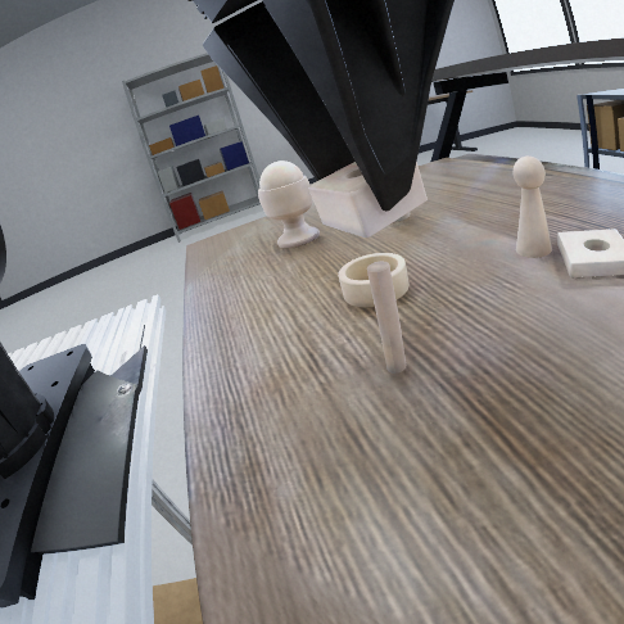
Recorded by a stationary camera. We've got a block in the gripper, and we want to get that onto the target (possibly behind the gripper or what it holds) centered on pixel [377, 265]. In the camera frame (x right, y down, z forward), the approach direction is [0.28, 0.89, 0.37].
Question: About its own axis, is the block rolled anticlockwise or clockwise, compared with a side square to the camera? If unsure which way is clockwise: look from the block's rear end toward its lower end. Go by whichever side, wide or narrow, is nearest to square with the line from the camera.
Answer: anticlockwise
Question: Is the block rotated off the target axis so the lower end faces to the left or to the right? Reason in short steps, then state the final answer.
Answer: Lower end at (372, 212)
10 mm back along its center line: (364, 186)
If it were straight, that would be at (366, 185)
The difference has a component of 2.8 px to the left
At about 2.85 px/mm, that's 2.8 / 2.85 = 1.0 mm
Its rear end leans asin(1.0 / 10) = 6° that way, so its lower end points to the right
Answer: right
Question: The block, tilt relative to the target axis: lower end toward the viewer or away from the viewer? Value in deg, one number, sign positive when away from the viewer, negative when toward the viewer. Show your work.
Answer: Lower end at (372, 212)
10 mm back along its center line: (364, 186)
If it were straight, that would be at (366, 185)
The difference has a component of 0.5 px toward the viewer
At about 0.61 px/mm, that's 0.5 / 0.61 = 0.8 mm
Its rear end leans asin(0.8 / 10) = 5° that way, so its lower end points away from the viewer
Answer: 5
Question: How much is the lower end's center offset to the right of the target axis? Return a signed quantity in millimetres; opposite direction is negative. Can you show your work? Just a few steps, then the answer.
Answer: Lower end at (372, 212), target at (377, 265)
Gap along the axis ≈ 20.5 mm
Pushed straight on, it lands at (384, 263)
Its miss has a component of 6.3 px to the right
Scale that way ≈ 2.65 px/mm
Offset = 6.3 / 2.65 = 2.4 mm
Answer: 2.4
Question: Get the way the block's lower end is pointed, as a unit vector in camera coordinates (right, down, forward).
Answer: [0.38, 0.83, 0.41]
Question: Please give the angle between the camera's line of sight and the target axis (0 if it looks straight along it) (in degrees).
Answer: 66°
